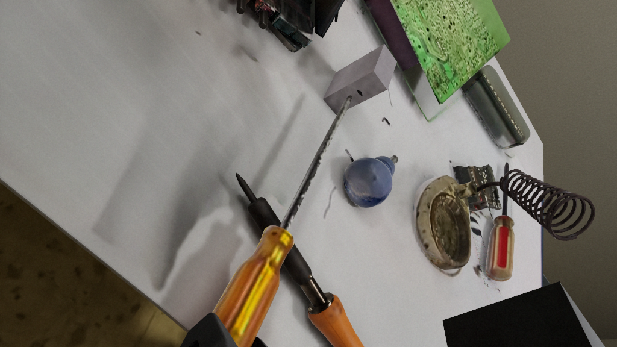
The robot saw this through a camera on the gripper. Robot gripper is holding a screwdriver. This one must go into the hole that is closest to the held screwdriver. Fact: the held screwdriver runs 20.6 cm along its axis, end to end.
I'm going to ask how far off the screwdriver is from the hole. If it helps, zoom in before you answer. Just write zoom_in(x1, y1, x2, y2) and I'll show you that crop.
zoom_in(290, 70, 390, 170)
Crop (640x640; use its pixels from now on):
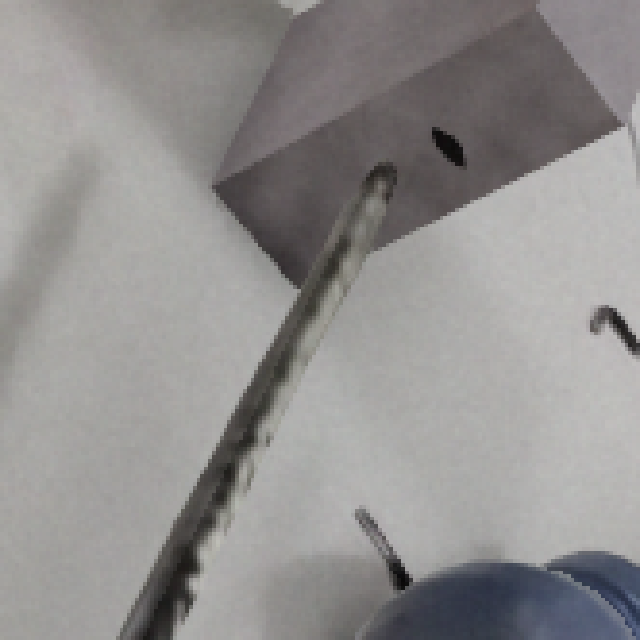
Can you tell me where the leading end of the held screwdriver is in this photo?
[390, 165]
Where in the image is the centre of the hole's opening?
[449, 146]
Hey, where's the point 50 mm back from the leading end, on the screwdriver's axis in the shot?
[241, 452]
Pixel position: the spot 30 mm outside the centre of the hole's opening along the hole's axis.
[387, 301]
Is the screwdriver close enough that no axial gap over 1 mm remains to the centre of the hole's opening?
no
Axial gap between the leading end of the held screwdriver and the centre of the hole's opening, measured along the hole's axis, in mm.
11.1 mm
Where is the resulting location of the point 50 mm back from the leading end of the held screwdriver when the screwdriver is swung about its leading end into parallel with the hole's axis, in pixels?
[269, 448]
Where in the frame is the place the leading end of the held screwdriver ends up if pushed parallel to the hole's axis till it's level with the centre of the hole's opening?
[413, 111]
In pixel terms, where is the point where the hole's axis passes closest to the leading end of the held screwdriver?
[427, 201]
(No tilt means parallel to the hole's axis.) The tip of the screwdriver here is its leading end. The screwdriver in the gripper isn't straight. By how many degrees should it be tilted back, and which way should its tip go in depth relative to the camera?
2°, tip away from the camera
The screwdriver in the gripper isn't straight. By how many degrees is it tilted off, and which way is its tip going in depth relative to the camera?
2°, tip toward the camera
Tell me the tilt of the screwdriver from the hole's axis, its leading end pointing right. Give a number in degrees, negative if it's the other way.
3
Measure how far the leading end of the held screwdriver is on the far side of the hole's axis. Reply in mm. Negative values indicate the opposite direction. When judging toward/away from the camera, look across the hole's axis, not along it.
-2.6
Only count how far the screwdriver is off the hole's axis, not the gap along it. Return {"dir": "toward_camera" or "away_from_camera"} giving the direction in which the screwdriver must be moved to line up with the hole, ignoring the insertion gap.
{"dir": "away_from_camera"}
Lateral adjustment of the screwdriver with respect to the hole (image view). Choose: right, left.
Right
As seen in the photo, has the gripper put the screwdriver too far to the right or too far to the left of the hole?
It has put it too far to the left.
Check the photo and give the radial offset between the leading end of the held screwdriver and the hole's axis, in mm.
6.1 mm
